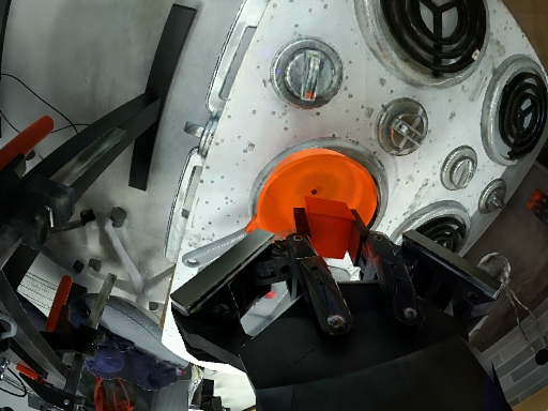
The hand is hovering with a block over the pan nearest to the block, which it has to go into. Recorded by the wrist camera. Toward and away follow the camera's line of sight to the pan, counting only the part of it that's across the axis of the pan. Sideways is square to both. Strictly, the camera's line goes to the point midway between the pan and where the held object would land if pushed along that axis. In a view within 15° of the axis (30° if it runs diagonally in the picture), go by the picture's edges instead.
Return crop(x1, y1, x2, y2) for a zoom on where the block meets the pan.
crop(250, 110, 430, 290)
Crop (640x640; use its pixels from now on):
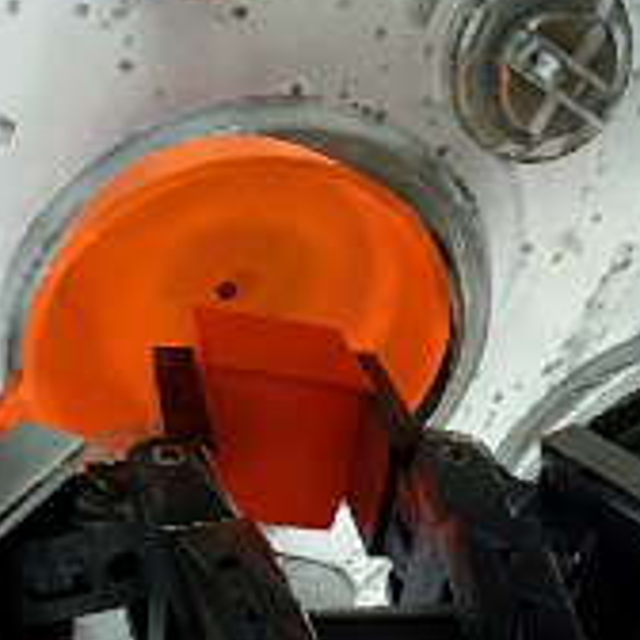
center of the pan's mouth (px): (244, 358)
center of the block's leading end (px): (250, 382)
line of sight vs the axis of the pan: 39.0°
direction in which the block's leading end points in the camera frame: [0.02, -0.39, 0.92]
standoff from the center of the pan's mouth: 7.8 mm
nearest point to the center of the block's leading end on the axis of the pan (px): (252, 381)
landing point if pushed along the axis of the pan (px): (242, 358)
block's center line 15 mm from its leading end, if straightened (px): (267, 431)
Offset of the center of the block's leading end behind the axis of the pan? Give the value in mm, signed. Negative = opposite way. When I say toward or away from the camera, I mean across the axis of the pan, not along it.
0.0
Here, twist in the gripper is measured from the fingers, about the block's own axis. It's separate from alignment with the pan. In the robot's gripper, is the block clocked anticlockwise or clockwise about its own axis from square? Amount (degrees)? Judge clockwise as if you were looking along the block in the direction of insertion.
8.3° clockwise
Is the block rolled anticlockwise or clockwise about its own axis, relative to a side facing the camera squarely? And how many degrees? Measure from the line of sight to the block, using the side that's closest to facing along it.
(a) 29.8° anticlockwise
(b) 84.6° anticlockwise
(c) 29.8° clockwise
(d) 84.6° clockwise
c
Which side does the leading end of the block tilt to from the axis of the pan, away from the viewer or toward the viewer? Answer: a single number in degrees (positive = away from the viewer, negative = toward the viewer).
13.3
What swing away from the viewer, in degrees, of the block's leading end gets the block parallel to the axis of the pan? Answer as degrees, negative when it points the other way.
-13.3
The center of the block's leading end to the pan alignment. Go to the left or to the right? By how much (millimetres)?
0.4 mm right
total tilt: 13.3°
